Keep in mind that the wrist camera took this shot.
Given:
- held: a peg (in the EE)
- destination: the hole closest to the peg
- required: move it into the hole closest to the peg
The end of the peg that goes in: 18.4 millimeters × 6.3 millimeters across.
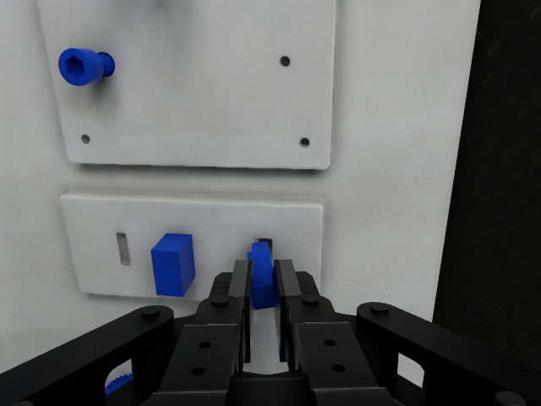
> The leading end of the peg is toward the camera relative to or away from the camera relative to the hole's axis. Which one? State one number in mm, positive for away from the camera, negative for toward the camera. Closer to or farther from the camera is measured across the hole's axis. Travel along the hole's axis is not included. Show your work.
Leading end at [263, 261], hole at [263, 258]
Gap along the axis ≈ 2.3 mm
Pushed straight in, it lands at [263, 258]
Its miss has a component of 0.4 px toward the camera
Scale that way ≈ 2.02 px/mm
Offset = 0.4 / 2.02 = 0.2 mm
=> -0.2
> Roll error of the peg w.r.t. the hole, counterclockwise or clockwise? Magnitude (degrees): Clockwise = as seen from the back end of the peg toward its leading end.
Counterclockwise, 9°
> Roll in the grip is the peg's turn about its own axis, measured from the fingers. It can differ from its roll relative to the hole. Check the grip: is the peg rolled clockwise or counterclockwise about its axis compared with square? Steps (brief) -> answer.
Across its leading end, its midline runs from [255, 262] to [270, 259]
Square in the fingers, that would run from [255, 261] to [270, 261]
So it's rolled about 10° counterclockwise
=> Counterclockwise
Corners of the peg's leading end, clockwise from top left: [251, 243], [266, 240], [273, 278], [259, 280]
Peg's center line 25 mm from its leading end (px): [263, 294]
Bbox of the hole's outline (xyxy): [254, 238, 272, 279]
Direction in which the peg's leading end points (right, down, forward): [-0.03, -0.37, 0.93]
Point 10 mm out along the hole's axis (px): [259, 270]
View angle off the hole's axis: 30°
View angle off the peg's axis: 30°
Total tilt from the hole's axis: 10°
